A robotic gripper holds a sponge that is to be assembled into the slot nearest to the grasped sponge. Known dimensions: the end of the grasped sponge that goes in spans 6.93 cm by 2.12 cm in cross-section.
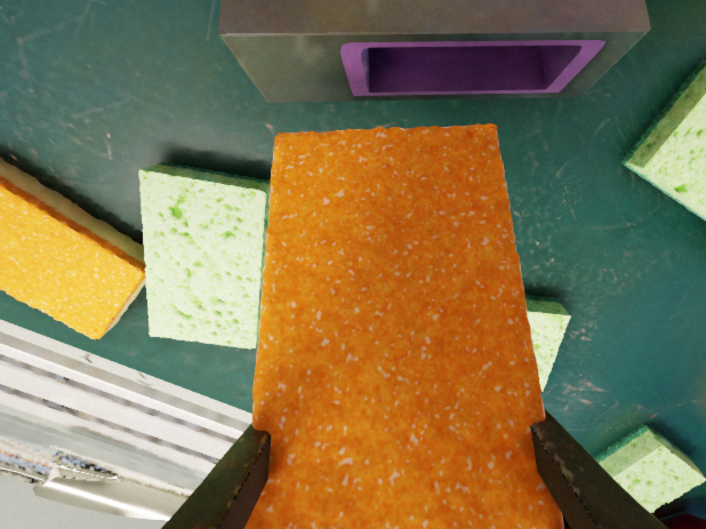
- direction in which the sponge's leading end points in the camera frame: [-0.05, -0.94, 0.33]
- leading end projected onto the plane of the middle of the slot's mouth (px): [384, 62]
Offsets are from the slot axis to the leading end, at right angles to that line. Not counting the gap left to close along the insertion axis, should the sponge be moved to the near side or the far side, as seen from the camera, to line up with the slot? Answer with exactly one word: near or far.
far
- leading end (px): [386, 142]
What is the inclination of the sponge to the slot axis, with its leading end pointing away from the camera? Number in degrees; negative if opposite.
+8
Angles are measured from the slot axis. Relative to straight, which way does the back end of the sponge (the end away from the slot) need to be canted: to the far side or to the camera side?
Far side
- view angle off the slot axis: 57°
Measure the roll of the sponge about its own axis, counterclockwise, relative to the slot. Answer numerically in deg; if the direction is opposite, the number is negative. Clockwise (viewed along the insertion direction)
+1
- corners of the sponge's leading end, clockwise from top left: [273, 129], [496, 120], [480, 153], [293, 160]
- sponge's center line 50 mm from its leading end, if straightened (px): [390, 296]
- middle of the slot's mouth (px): [464, 71]
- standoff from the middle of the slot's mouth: 30 mm
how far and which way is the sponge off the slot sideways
29 mm left
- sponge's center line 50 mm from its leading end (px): [393, 295]
